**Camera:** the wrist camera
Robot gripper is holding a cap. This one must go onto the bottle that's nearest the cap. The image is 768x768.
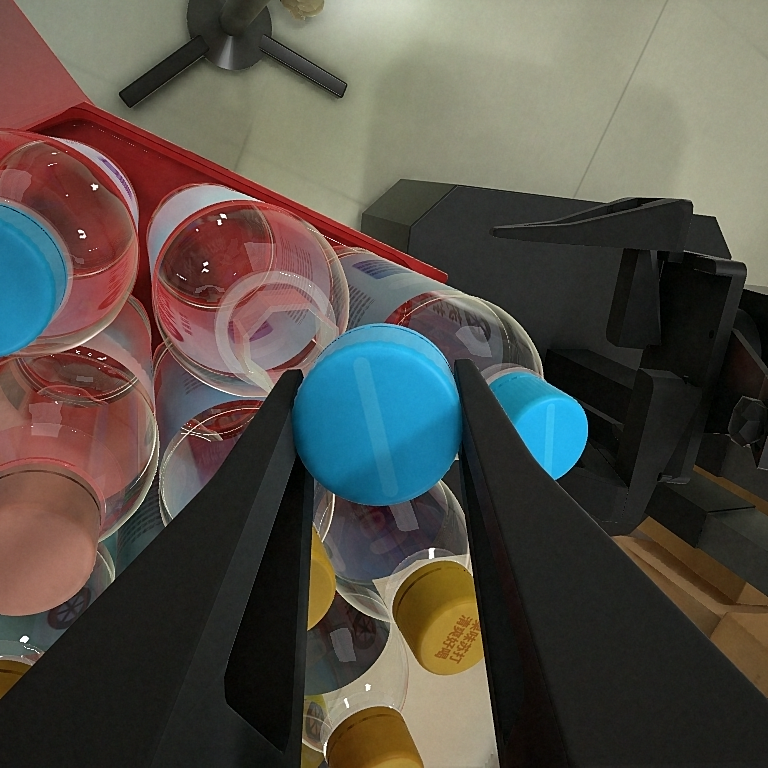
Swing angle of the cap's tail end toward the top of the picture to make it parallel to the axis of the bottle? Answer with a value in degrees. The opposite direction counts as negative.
-7
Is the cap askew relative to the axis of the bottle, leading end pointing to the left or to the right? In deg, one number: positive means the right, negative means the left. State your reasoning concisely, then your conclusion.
Leading end at (381, 398)
20 mm back along its center line: (376, 428)
If it were straight, that would be at (422, 439)
The difference has a component of 42.9 px to the left
At about 5.62 px/mm, that's 42.9 / 5.62 = 7.6 mm
Its tail end leans asin(7.6 / 20) = 22° that way, so its leading end points to the right
=> +22
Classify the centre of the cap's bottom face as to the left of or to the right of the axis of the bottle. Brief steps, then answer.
Leading end at (381, 398), bottle at (293, 351)
Gap along the axis ≈ 31.1 mm
Pushed straight on, it lands at (337, 353)
Its miss has a component of 44.0 px to the right
Scale that way ≈ 4.11 px/mm
Offset = 44.0 / 4.11 = 10.7 mm
=> right
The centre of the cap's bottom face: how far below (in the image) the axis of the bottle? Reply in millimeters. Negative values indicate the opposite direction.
+1.6
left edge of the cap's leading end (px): (307, 400)
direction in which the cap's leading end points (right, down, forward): [0.04, -0.23, 0.97]
